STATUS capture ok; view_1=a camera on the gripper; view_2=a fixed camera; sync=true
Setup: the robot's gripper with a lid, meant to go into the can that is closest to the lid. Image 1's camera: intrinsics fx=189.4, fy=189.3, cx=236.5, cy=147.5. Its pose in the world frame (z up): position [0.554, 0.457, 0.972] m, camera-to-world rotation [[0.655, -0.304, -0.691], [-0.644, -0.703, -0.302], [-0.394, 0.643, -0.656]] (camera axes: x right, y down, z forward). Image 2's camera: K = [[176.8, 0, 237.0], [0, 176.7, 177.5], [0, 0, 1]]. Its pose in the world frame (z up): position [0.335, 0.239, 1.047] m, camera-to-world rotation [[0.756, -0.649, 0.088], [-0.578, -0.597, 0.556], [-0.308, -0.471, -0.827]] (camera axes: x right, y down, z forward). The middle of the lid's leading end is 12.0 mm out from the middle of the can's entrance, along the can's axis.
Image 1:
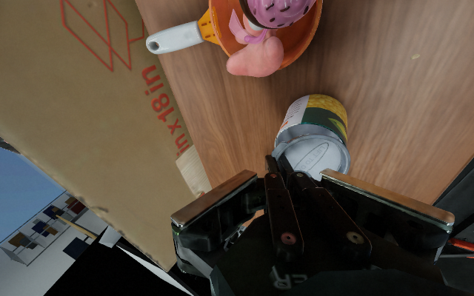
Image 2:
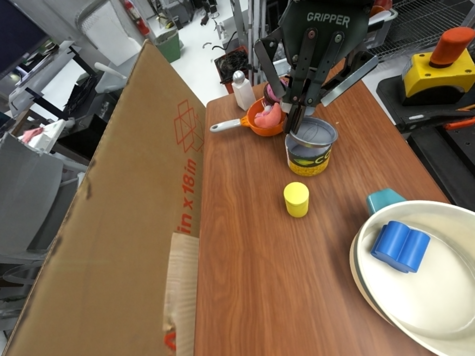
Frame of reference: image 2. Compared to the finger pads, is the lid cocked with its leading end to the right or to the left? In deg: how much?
Hard to tell from this view: somewhere between 7° left and 24° right. A closer look or another angle would help.
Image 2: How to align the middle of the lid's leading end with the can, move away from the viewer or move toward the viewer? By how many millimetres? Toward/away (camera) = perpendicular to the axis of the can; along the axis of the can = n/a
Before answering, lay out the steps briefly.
Image 2: leading end at (310, 134), can at (308, 139)
Image 1: leading end at (307, 162), can at (308, 151)
Let g be the gap along the axis, d the offset away from image 2's camera, and s the offset to the right in image 2
s ≈ 2.1 mm
In image 2 it looks 5.7 mm out along the axis: 0.64 g + 0.77 d = 5.7
In image 1 it looks 10.2 mm out along the axis: 0.67 g - 0.73 d + 0.14 s = 10.2
Solving: g = 12.0 mm, d = -2.6 mm
So: away, 2.6 mm
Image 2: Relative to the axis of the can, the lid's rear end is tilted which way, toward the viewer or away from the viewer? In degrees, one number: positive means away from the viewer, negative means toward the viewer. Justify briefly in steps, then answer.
If it were straight, the lid would be seen about 41° from end-on
It's seen about 59° from end-on
Its rear end leans 59 - 41 = 18° away from the viewer, so its leading end points toward the viewer
So: 18
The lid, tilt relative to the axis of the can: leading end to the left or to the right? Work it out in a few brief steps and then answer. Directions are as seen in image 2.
Leading end at (310, 134)
10 mm back along its center line: (312, 128)
If it were straight, that would be at (310, 129)
The difference has a component of 2.3 px to the right
At about 0.81 px/mm, that's 2.3 / 0.81 = 2.8 mm
Its rear end leans asin(2.8 / 10) = 16° that way, so its leading end points to the left
So: left
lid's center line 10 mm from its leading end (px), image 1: (310, 168)
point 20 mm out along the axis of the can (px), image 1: (304, 165)
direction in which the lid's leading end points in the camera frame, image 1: [0.08, -0.50, 0.86]
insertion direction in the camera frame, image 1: [0.39, -0.64, 0.66]
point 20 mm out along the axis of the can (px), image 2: (308, 129)
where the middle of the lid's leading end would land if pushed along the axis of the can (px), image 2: (309, 140)
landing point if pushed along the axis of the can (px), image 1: (309, 153)
